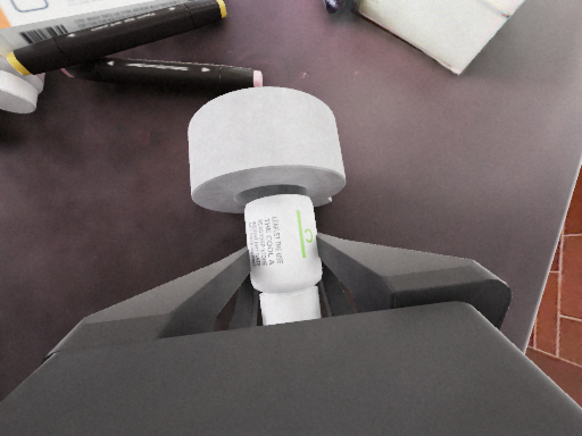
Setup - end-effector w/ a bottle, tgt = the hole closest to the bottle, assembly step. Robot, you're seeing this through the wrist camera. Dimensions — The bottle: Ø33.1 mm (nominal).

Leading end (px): (278, 202)
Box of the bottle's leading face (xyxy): [245, 192, 310, 210]
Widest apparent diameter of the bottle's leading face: 65 px
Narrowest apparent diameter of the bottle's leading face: 16 px
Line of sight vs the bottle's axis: 76 degrees
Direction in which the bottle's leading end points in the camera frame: [-0.13, -0.98, 0.17]
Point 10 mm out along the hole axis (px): (273, 215)
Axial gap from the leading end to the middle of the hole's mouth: 5.1 mm
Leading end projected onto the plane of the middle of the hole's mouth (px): (276, 192)

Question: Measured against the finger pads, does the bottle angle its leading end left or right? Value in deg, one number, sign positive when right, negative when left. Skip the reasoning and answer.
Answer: 0

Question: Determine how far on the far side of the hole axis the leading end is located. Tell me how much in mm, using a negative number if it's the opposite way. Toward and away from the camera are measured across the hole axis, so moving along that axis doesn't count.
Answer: -6.9
